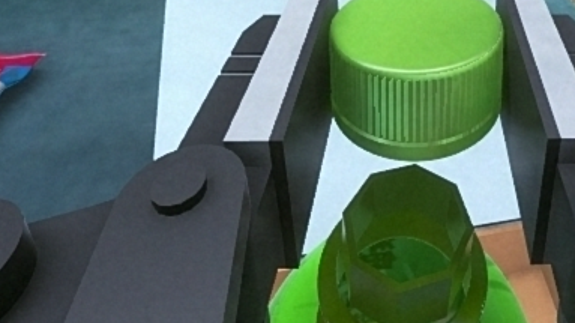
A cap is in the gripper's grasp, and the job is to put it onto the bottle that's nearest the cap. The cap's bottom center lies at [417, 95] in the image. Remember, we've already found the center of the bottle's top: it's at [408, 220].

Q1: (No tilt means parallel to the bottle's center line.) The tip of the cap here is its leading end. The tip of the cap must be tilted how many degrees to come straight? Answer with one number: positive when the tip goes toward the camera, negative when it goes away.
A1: -5°
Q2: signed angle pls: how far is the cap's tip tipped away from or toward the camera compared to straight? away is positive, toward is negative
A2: -5°
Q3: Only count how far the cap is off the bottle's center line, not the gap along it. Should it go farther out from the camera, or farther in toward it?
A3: Farther in toward the camera, 6.8 mm.
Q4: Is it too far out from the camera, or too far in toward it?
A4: Too far out from the camera, 6.8 mm.
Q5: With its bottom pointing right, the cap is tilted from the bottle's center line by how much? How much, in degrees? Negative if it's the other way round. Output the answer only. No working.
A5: +4
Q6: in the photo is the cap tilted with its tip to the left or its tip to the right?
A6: right
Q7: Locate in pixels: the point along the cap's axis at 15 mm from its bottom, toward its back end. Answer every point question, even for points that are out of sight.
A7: [416, 23]
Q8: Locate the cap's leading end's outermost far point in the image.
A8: [421, 46]
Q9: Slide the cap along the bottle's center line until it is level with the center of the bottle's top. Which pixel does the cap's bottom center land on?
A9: [409, 187]
